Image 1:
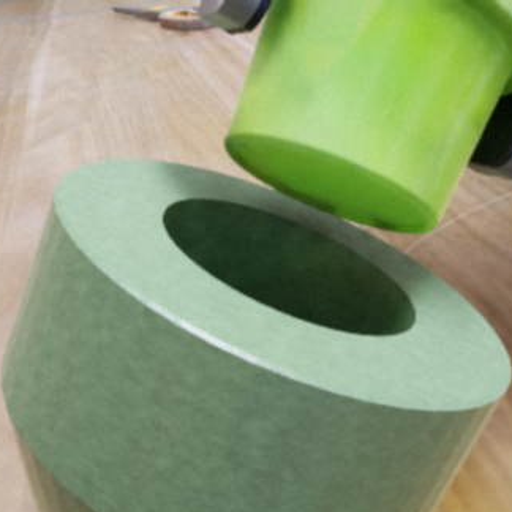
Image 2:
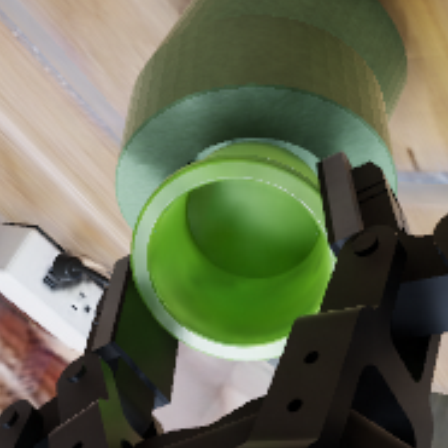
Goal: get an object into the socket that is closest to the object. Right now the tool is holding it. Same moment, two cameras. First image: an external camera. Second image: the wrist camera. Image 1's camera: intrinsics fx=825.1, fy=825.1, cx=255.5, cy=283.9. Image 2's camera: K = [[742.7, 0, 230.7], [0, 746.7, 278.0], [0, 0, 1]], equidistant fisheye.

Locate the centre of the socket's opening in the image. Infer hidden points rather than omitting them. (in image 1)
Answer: (291, 260)
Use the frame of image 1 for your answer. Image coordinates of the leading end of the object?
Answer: (328, 189)
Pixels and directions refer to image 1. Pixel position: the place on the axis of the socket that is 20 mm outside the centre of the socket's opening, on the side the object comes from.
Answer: (338, 155)
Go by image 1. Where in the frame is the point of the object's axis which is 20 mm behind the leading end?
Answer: (369, 87)
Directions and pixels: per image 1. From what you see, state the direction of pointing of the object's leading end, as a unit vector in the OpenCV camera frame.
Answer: [-0.38, 0.92, -0.10]
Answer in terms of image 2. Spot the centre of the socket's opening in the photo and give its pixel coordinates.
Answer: (255, 198)
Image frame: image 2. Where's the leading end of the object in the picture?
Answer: (254, 211)
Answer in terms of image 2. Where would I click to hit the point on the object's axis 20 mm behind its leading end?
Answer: (246, 241)
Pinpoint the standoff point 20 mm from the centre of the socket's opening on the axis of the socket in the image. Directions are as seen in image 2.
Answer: (255, 251)
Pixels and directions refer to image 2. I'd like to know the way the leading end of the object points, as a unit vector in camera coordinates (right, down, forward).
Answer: [0.13, -0.44, 0.89]
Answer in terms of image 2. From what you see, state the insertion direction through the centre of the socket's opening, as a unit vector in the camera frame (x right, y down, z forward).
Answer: [0.03, -0.79, 0.61]
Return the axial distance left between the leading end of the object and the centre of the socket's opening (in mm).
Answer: 12.4
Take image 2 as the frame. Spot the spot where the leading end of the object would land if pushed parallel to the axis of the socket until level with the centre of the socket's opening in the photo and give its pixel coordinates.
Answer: (254, 179)
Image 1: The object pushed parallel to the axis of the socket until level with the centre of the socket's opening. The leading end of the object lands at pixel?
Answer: (300, 250)
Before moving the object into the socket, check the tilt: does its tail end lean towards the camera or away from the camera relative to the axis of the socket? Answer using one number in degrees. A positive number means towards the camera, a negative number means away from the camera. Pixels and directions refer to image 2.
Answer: +26
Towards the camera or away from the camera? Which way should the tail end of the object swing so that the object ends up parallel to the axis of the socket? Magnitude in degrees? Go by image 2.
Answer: 26° away
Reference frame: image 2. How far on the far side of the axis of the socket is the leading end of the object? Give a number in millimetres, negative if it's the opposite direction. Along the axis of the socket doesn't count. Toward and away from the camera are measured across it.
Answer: -7.7
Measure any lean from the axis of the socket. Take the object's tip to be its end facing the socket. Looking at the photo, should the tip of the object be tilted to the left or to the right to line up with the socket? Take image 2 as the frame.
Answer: To the left.
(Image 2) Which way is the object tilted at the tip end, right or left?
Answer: Right
